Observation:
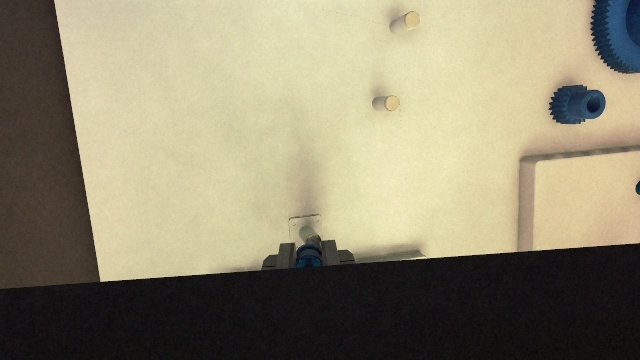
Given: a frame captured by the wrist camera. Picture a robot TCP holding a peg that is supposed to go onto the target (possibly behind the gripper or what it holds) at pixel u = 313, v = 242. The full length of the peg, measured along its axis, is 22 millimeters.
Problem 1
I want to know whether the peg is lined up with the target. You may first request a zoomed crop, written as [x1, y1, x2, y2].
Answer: [270, 210, 370, 310]
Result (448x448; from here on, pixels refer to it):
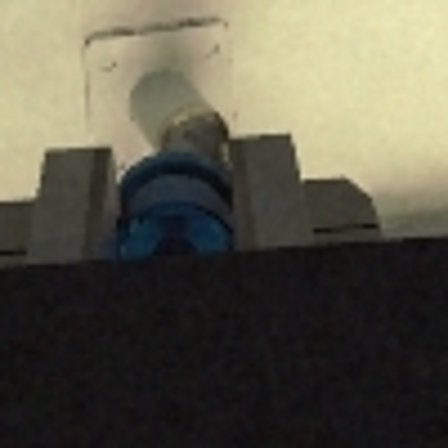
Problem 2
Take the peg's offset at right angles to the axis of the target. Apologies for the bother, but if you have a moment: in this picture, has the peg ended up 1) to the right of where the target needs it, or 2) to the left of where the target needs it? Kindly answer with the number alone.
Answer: 2
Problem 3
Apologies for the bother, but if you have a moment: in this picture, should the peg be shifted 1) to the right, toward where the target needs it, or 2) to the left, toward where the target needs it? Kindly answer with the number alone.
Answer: 1
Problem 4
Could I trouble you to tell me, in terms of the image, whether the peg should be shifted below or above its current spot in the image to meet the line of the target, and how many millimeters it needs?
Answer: Above, 6.0 mm
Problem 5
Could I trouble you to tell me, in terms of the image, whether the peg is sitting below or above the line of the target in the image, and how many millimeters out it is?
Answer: Below, 6.0 mm
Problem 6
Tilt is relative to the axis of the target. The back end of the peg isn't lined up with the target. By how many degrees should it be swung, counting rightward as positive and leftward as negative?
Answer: +13.0°
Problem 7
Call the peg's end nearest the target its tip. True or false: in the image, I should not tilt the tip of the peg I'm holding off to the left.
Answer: False
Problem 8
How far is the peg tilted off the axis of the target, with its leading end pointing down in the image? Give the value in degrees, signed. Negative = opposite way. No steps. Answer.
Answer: -1.2
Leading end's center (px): [176, 209]
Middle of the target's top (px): [195, 144]
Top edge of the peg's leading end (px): [176, 146]
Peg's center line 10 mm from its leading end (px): [176, 246]
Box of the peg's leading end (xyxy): [111, 148, 242, 270]
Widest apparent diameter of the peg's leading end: 132 px
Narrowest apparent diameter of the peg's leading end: 121 px
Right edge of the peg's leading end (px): [242, 209]
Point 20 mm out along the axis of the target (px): [241, 207]
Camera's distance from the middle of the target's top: 20.2 cm
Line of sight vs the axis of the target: 22.3 degrees
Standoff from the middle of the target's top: 3.1 mm
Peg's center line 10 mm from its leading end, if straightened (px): [198, 243]
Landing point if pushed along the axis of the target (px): [170, 199]
